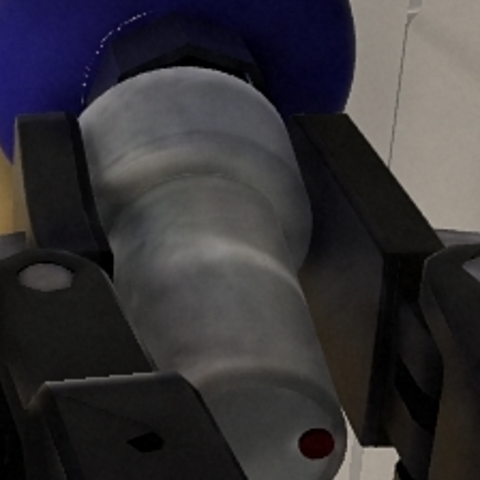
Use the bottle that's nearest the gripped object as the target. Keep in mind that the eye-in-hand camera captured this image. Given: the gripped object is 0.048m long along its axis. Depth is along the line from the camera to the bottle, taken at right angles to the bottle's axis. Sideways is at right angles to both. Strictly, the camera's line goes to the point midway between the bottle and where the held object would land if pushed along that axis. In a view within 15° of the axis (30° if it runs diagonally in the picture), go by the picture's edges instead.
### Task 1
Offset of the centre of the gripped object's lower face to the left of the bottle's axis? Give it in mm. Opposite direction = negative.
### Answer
3.3

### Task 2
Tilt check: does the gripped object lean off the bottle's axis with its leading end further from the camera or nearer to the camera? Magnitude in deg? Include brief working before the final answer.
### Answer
If it were straight, the gripped object would be seen about 26° from end-on
It's seen about 34° from end-on
Its back end leans 34 - 26 = 8° further from the camera, so its leading end points nearer to the camera
Final answer: 8 degrees nearer

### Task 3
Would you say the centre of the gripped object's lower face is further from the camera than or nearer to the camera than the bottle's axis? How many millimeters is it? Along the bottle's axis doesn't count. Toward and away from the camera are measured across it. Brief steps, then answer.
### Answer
Leading end at (173, 167), bottle at (190, 131)
Gap along the axis ≈ 2.2 mm
Pushed straight on, it lands at (171, 159)
Its miss has a component of 19.6 px further from the camera
Scale that way ≈ 7.51 px/mm
Offset = 19.6 / 7.51 = 2.6 mm
Final answer: 2.6 mm further
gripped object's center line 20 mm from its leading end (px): (206, 267)
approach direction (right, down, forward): [0.00, -0.33, 0.95]
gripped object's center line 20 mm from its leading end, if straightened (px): (202, 245)
